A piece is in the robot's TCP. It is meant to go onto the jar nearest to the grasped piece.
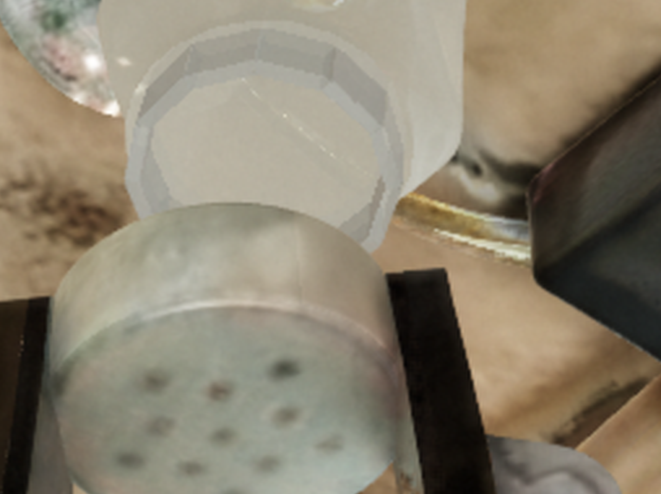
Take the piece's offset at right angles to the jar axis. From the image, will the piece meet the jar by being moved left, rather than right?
No
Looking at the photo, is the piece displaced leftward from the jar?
Yes
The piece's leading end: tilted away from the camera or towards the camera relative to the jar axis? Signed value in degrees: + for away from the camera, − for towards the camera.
-4
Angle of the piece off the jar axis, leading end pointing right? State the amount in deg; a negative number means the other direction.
-10
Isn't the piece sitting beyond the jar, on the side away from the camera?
Yes
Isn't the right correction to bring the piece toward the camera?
Yes
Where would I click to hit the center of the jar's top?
(260, 185)
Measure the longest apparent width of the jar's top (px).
278
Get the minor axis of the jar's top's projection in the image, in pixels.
228
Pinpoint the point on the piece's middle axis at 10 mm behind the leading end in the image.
(223, 391)
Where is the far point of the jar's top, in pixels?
(237, 291)
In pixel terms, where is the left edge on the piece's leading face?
(46, 315)
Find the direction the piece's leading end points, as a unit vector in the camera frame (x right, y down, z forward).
[0.00, -0.74, 0.68]
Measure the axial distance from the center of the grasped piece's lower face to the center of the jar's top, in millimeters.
24.0
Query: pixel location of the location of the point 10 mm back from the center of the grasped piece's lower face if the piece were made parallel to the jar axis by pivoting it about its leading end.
(209, 385)
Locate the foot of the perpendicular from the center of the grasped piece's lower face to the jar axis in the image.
(236, 302)
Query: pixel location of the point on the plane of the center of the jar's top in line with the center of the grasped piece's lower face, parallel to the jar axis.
(245, 211)
